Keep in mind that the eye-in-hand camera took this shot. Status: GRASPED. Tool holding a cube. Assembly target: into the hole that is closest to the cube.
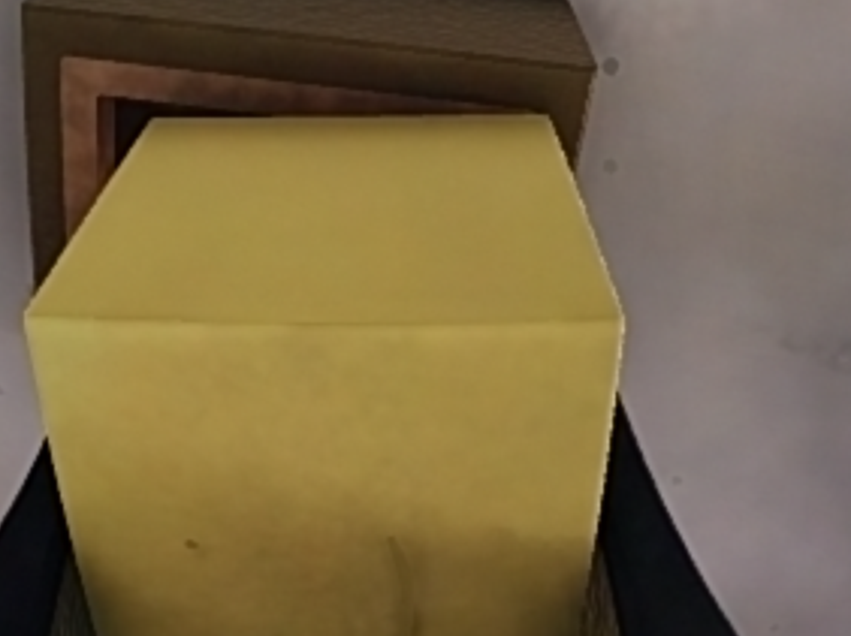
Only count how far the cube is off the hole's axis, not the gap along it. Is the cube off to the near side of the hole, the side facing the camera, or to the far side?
near
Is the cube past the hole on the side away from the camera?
No
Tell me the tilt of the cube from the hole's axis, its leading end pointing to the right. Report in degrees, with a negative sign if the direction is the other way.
0
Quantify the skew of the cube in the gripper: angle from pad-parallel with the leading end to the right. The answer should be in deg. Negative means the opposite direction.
2
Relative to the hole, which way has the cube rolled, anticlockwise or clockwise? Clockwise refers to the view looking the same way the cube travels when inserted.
Anticlockwise
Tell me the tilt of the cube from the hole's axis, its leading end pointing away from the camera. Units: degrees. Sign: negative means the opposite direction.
5
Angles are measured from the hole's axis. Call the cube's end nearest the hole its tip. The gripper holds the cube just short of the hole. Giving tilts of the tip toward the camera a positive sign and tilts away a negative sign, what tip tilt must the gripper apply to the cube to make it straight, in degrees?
+5°
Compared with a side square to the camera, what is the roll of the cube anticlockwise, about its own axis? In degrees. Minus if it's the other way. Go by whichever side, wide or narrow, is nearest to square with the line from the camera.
6
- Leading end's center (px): [352, 290]
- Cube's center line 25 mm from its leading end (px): [344, 379]
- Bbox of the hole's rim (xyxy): [96, 94, 494, 438]
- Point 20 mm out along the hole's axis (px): [262, 358]
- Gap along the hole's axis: 3 mm
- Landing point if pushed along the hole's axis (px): [353, 279]
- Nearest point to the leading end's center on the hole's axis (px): [276, 294]
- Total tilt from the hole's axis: 5°
